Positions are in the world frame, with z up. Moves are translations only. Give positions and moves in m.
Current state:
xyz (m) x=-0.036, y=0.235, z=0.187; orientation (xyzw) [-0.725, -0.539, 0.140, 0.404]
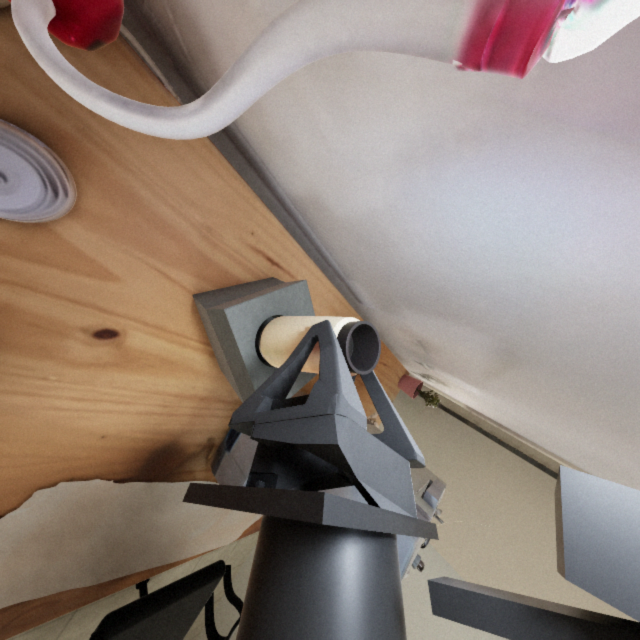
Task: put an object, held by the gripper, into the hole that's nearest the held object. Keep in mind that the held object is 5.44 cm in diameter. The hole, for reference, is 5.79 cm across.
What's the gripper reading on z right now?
0.187 m
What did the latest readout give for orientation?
[-0.725, -0.539, 0.140, 0.404]
